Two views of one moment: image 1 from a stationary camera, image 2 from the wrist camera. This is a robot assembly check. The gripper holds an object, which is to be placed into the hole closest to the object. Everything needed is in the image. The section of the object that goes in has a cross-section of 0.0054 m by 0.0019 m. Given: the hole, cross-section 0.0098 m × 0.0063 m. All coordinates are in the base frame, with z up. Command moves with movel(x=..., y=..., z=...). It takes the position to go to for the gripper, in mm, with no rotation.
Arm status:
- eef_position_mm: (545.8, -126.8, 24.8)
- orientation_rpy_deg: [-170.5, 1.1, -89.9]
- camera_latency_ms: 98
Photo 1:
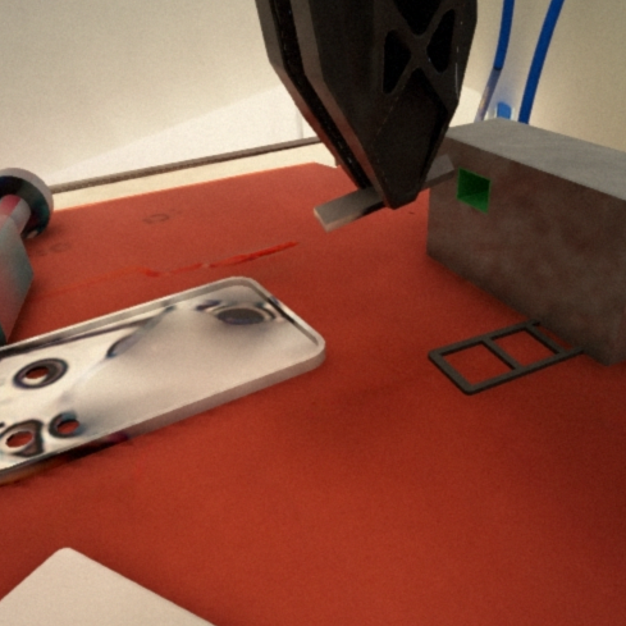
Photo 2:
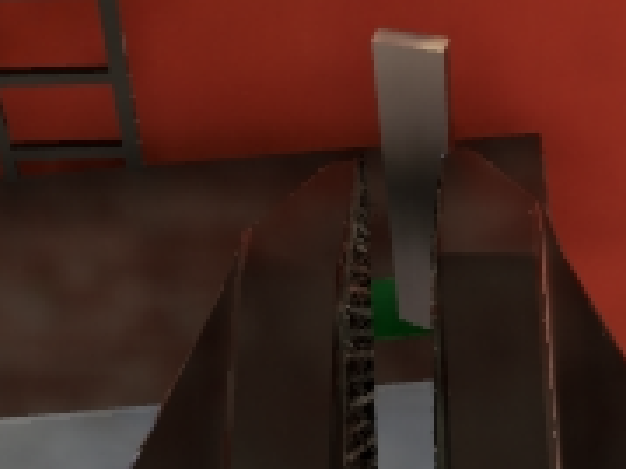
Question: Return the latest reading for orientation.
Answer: [-170.5, 1.1, -89.9]

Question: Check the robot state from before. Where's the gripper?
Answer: (545.8, -126.8, 24.8)
